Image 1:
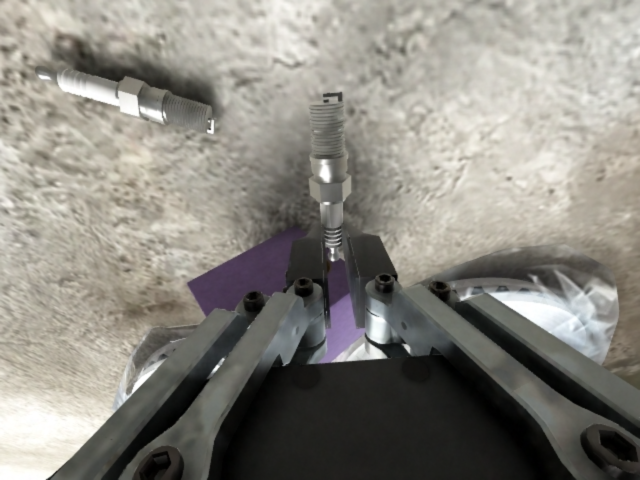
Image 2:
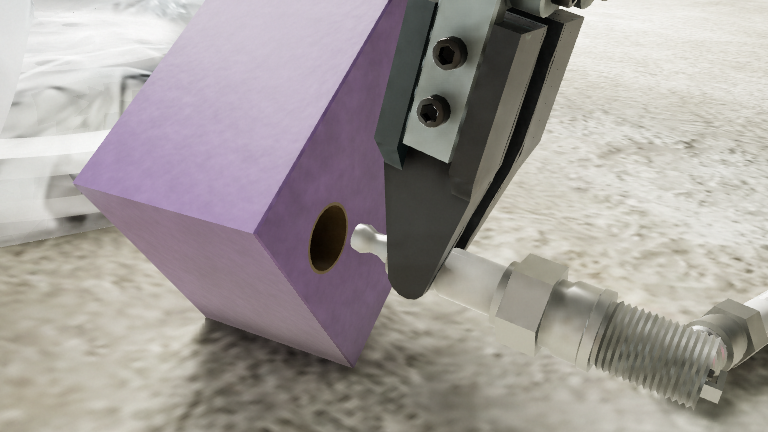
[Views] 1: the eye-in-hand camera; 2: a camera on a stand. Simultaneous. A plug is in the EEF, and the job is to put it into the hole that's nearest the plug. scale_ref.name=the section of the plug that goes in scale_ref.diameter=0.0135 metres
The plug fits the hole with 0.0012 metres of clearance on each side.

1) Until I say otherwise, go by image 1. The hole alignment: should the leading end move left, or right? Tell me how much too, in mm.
Left, 10 mm

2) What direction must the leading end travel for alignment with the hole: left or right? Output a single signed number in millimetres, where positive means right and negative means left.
-10

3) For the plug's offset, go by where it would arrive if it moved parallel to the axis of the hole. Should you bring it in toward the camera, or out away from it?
Out away from it

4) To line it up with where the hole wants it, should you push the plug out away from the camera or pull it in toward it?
Push out

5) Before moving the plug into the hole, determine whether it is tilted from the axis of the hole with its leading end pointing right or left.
Left

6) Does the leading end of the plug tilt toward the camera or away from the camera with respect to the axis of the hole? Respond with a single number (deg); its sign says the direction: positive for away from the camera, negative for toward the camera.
-6
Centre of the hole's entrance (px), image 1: (316,267)
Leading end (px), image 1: (334,257)
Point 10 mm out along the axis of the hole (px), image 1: (314,254)
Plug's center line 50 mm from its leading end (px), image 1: (329,163)
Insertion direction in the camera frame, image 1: [0.09, 0.77, 0.63]
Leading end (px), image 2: (357,235)
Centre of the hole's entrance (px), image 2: (328,238)
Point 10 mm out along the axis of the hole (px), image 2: (365,248)
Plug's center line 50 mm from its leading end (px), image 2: (581,324)
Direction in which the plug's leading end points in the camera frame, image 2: [-0.86, -0.32, 0.40]
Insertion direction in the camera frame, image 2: [-0.88, -0.22, 0.43]
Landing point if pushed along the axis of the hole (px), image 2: (304,221)
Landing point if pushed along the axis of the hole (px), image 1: (335,275)
